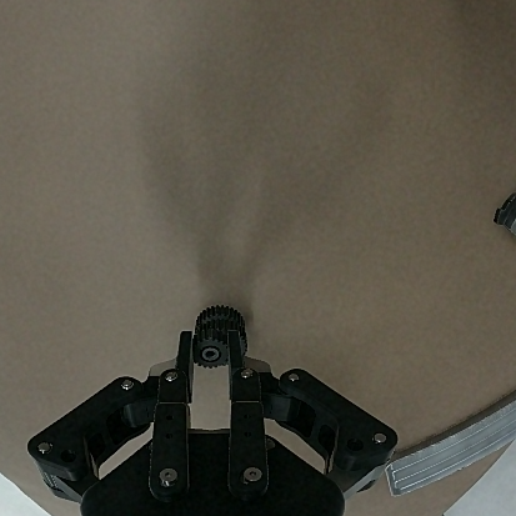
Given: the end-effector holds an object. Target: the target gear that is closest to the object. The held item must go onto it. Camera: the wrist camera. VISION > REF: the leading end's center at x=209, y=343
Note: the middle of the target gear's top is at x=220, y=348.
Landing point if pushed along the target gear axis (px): x=210, y=332
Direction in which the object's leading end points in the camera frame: [-0.07, -0.31, 0.95]
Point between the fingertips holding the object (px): x=210, y=344
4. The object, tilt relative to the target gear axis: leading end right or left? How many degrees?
4 degrees left
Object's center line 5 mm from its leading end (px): x=210, y=349
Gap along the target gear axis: 10.1 mm
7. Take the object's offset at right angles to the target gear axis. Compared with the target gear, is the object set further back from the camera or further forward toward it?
Further forward
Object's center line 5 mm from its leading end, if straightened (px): x=209, y=349
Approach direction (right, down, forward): [0.01, -0.38, 0.92]
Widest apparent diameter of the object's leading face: 39 px
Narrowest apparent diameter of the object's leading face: 30 px
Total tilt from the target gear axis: 6 degrees
